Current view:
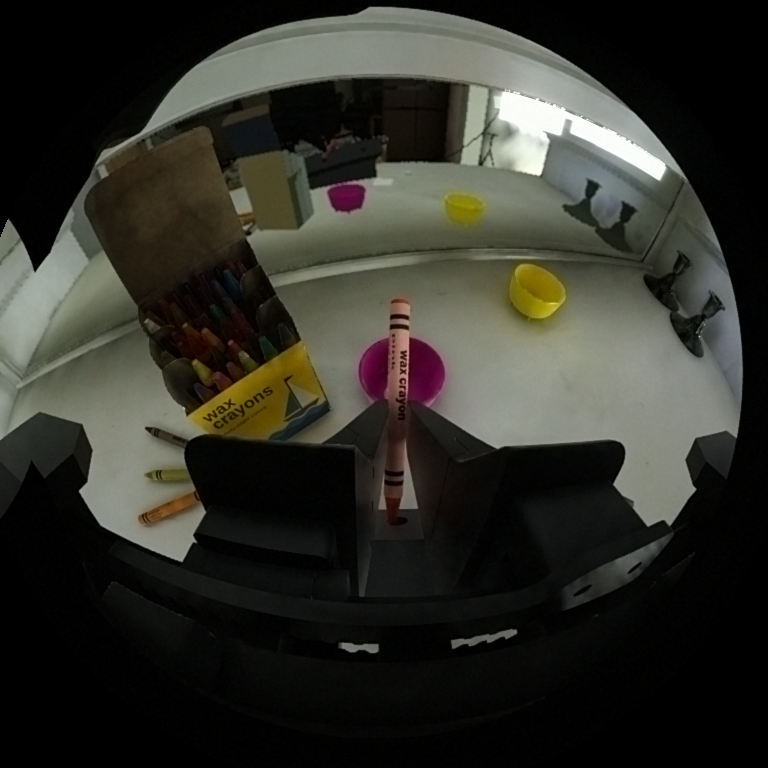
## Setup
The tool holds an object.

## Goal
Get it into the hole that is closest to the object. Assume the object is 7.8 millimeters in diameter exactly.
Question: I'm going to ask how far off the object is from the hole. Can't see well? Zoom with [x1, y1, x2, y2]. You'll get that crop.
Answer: [330, 460, 440, 570]
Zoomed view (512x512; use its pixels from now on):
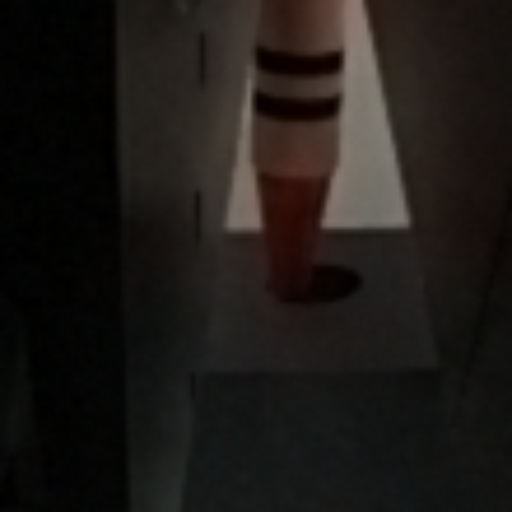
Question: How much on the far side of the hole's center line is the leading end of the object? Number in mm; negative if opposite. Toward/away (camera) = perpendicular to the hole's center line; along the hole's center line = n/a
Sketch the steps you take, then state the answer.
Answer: Leading end at (287, 294), hole at (313, 283)
Gap along the axis ≈ 1.3 mm
Pushed straight in, it lands at (288, 307)
Its miss has a component of 21.9 px nearer to the camera
Scale that way ≈ 4.53 px/mm
Offset = 21.9 / 4.53 = 4.8 mm
=> -4.8
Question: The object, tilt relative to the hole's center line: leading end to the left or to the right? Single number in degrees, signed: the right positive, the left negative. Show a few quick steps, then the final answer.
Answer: Leading end at (287, 294)
20 mm back along its center line: (297, 91)
If it were straight, that would be at (276, 90)
The difference has a component of 21.5 px to the right
At about 11.56 px/mm, that's 21.5 / 11.56 = 1.9 mm
Its tail end leans asin(1.9 / 20) = 5° that way, so its leading end points to the left
=> -5
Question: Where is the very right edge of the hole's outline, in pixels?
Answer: (362, 280)
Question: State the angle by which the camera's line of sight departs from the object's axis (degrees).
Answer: 63°
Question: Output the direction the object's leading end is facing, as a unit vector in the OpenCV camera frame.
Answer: [-0.04, 1.00, -0.03]
